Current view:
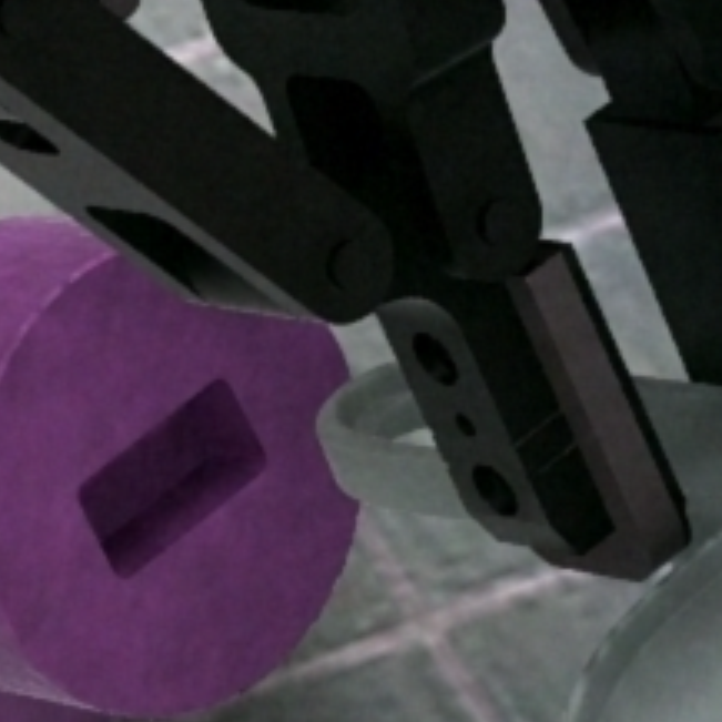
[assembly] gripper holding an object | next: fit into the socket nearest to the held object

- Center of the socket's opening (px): [173, 478]
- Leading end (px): [351, 416]
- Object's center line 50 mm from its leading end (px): [640, 465]
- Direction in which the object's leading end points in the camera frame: [-0.58, -0.12, 0.81]
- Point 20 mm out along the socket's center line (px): [278, 496]
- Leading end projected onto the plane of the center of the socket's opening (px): [165, 386]
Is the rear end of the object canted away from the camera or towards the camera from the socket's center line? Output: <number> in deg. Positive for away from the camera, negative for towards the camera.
0
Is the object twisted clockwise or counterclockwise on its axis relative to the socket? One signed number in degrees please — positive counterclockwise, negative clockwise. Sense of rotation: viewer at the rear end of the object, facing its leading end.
-1
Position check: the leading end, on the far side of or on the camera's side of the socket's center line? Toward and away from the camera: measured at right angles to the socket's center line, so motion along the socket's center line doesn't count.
Camera's side
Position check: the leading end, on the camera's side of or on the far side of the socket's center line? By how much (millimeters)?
Camera's side, 3.1 mm
